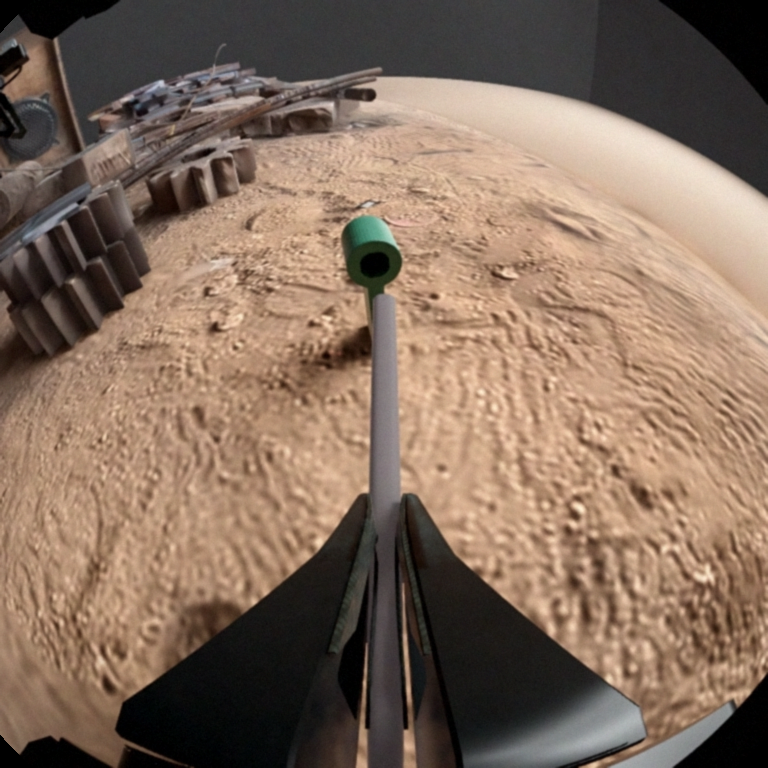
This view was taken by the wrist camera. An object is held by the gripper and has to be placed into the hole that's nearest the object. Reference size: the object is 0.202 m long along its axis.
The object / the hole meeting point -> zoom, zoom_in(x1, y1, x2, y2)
zoom_in(310, 210, 470, 370)
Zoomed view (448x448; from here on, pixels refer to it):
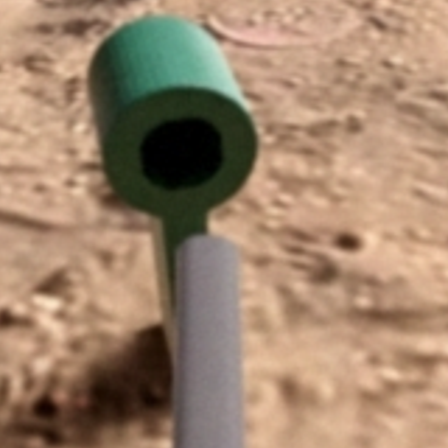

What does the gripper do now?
Swing the object's rear end 11.5° right and 2.6° closer to the camera, pivoting on its leading end. Shift the object 0.0046 m farther from the camera. Then guide it straight in.

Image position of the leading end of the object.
(208, 258)

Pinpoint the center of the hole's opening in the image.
(181, 154)

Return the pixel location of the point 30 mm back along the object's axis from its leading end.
(208, 410)

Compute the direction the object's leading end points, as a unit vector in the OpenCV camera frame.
[0.00, -0.82, 0.58]

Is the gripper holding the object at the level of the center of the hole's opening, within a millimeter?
no

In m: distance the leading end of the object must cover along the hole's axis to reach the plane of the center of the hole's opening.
0.0385 m

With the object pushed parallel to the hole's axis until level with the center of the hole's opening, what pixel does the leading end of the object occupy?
(168, 136)

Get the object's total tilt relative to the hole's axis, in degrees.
11.8°
